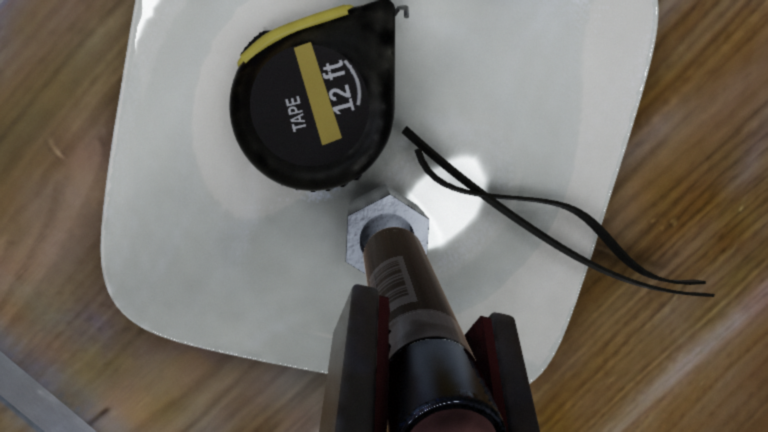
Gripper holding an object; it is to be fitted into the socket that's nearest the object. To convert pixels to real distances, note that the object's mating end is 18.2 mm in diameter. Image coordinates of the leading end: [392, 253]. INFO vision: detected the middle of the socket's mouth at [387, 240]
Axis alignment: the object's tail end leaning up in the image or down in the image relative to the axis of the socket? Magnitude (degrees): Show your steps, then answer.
Leading end at [392, 253]
50 mm back along its center line: [421, 348]
If it were straight, that would be at [409, 310]
The difference has a component of 40.2 px down in the image
At about 4.61 px/mm, that's 40.2 / 4.61 = 8.7 mm
Its tail end leans asin(8.7 / 50) = 10° that way, so its leading end points up in the image
So: 10° down
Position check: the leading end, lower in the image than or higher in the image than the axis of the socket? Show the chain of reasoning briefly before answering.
Leading end at [392, 253], socket at [387, 240]
Gap along the axis ≈ 36.5 mm
Pushed straight in, it lands at [386, 230]
Its miss has a component of 9.9 px up in the image
Scale that way ≈ 2.61 px/mm
Offset = 9.9 / 2.61 = 3.8 mm
So: Higher
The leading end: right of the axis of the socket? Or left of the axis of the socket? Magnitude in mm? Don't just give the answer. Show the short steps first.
Leading end at [392, 253], socket at [387, 240]
Gap along the axis ≈ 36.5 mm
Pushed straight in, it lands at [386, 230]
Its miss has a component of 1.4 px left
Scale that way ≈ 2.66 px/mm
Offset = 1.4 / 2.66 = 0.5 mm
So: 0.5 mm left
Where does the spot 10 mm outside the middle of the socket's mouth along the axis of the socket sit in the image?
[389, 246]
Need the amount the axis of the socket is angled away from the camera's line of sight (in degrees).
12
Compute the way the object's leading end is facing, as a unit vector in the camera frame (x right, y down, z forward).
[-0.10, -0.33, 0.94]
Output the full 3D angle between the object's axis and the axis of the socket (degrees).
10
